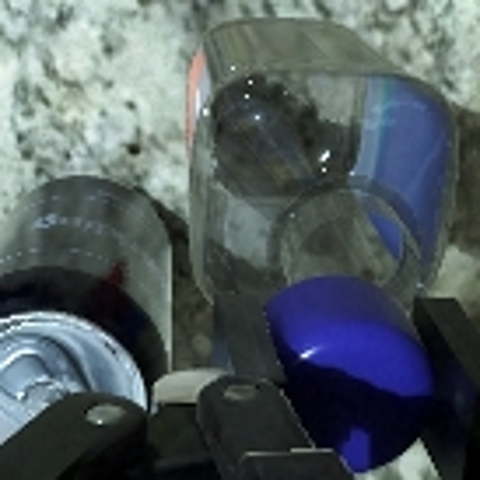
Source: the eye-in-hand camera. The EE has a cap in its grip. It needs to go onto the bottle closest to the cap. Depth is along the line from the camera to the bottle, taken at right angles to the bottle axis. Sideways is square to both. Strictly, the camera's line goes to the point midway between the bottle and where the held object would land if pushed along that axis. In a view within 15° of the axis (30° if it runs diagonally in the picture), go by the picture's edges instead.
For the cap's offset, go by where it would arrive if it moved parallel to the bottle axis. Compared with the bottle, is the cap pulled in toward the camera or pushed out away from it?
Pushed out
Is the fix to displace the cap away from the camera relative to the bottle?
No
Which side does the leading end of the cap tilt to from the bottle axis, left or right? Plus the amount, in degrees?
Left, 1.0°
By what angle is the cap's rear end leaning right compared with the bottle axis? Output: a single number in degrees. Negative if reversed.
1.0
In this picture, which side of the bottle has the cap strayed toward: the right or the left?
It has strayed toward the left.
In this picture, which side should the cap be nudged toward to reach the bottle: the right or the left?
It should be nudged toward the right.
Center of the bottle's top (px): (355, 276)
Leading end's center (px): (326, 351)
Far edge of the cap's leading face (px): (353, 415)
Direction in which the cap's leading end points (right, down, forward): [-0.02, -0.48, 0.88]
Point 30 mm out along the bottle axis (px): (387, 341)
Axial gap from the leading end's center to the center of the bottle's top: 13 mm
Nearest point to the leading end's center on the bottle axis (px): (368, 302)
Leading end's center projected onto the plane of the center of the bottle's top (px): (317, 322)
